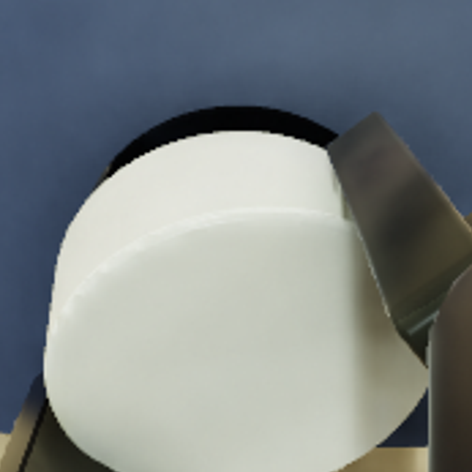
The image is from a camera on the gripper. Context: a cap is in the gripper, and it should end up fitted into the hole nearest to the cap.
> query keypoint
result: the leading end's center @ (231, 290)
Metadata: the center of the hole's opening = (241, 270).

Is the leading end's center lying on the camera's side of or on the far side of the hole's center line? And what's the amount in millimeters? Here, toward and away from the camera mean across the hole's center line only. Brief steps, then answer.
Leading end at (231, 290), hole at (241, 270)
Gap along the axis ≈ 6.1 mm
Pushed straight in, it lands at (234, 268)
Its miss has a component of 1.0 px towards the camera
Scale that way ≈ 6.51 px/mm
Offset = 1.0 / 6.51 = 0.2 mm
Final answer: Camera's side, 0.2 mm

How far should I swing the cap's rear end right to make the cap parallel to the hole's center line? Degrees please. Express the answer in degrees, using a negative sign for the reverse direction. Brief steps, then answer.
Leading end at (231, 290)
10 mm back along its center line: (241, 344)
If it were straight, that would be at (224, 335)
The difference has a component of 17.8 px right
At about 8.76 px/mm, that's 17.8 / 8.76 = 2.0 mm
Its rear end leans asin(2.0 / 10) = 12° that way, so its leading end points left
Final answer: -12

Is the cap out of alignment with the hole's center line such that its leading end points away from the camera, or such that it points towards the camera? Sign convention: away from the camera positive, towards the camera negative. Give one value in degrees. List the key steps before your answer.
Leading end at (231, 290)
10 mm back along its center line: (241, 344)
If it were straight, that would be at (224, 335)
The difference has a component of 8.8 px away from the camera
At about 7.2 px/mm, that's 8.8 / 7.2 = 1.2 mm
Its rear end leans asin(1.2 / 10) = 7° that way, so its leading end points towards the camera
Final answer: -7
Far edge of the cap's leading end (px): (213, 406)
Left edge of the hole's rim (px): (78, 249)
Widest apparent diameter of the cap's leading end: 343 px
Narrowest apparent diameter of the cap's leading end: 273 px
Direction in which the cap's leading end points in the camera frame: [-0.14, -0.66, 0.74]
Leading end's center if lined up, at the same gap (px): (238, 292)
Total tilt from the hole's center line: 14 degrees
